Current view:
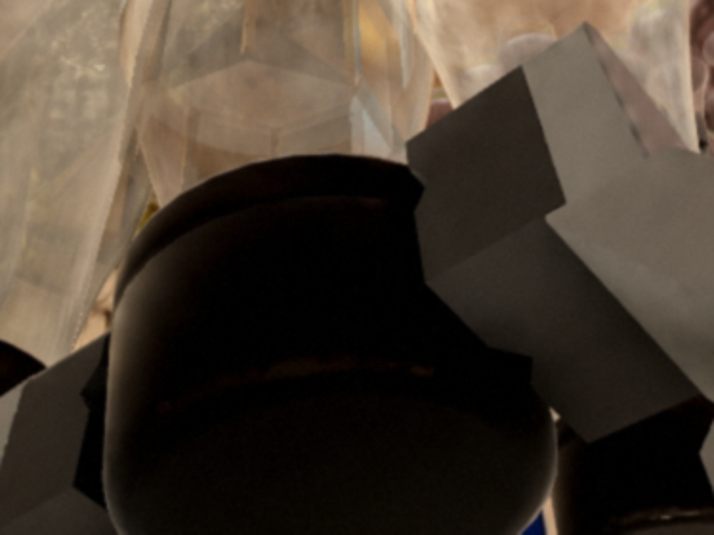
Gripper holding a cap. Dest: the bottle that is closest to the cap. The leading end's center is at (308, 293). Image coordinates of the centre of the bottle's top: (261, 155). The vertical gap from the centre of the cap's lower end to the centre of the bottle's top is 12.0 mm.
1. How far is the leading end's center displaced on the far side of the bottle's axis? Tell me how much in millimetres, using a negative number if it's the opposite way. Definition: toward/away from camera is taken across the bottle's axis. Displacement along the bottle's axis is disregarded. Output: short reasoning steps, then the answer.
Leading end at (308, 293), bottle at (261, 155)
Gap along the axis ≈ 12.0 mm
Pushed straight on, it lands at (309, 176)
Its miss has a component of 19.4 px farther from the camera
Scale that way ≈ 7.92 px/mm
Offset = 19.4 / 7.92 = 2.4 mm
=> 2.4
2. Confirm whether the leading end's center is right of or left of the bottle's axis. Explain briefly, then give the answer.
Leading end at (308, 293), bottle at (261, 155)
Gap along the axis ≈ 12.0 mm
Pushed straight on, it lands at (309, 176)
Its miss has a component of 48.7 px right
Scale that way ≈ 11.8 px/mm
Offset = 48.7 / 11.8 = 4.1 mm
=> Right
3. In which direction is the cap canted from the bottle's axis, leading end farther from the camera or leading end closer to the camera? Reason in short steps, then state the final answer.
Leading end at (308, 293)
10 mm back along its center line: (322, 405)
If it were straight, that would be at (308, 412)
The difference has a component of 6.5 px closer to the camera
At about 7.34 px/mm, that's 6.5 / 7.34 = 0.9 mm
Its tail end leans asin(0.9 / 10) = 5° that way, so its leading end points farther from the camera
=> Farther
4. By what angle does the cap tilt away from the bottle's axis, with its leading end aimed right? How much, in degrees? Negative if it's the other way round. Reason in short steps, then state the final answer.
Leading end at (308, 293)
10 mm back along its center line: (322, 405)
If it were straight, that would be at (308, 412)
The difference has a component of 13.4 px right
At about 14.3 px/mm, that's 13.4 / 14.3 = 0.9 mm
Its tail end leans asin(0.9 / 10) = 5° that way, so its leading end points left
=> -5
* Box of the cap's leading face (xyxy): [113, 149, 501, 408]
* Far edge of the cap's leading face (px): (304, 408)
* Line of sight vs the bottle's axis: 48°
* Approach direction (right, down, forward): [0.04, -0.68, 0.73]
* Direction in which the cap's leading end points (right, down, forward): [-0.06, -0.62, 0.78]
